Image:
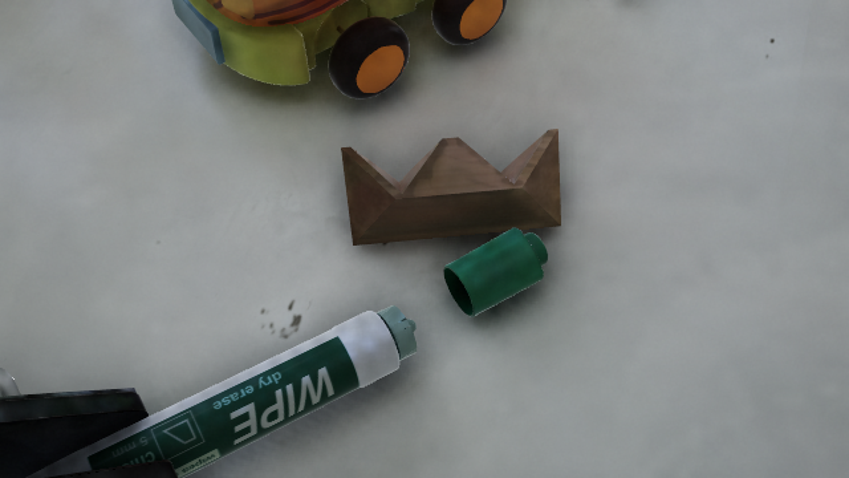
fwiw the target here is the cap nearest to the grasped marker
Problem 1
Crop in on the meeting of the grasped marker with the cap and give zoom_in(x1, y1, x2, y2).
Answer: zoom_in(210, 130, 530, 450)
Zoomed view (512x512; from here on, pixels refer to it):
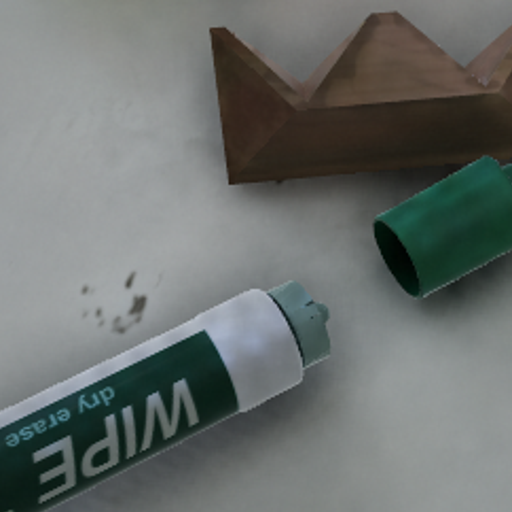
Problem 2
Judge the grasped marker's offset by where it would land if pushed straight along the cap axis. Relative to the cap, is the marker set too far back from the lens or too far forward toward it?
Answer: Too far forward toward the lens, 4.2 mm.
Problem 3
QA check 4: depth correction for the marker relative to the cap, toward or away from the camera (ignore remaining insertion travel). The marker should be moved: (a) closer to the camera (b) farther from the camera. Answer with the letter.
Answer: b
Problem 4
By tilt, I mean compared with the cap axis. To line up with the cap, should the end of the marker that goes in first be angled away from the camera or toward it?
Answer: toward
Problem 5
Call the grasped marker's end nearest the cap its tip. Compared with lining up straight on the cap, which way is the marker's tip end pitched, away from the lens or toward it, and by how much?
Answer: Away from the lens, 4°
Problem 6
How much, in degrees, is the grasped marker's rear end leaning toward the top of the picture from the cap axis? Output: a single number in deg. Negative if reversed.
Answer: 3
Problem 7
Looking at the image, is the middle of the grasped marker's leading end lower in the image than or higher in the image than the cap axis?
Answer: lower
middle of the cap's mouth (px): (396, 258)
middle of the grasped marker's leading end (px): (328, 309)
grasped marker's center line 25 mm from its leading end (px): (195, 375)
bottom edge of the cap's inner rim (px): (417, 296)
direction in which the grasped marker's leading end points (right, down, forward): [0.85, -0.39, 0.34]
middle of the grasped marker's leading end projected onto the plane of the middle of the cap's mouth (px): (408, 264)
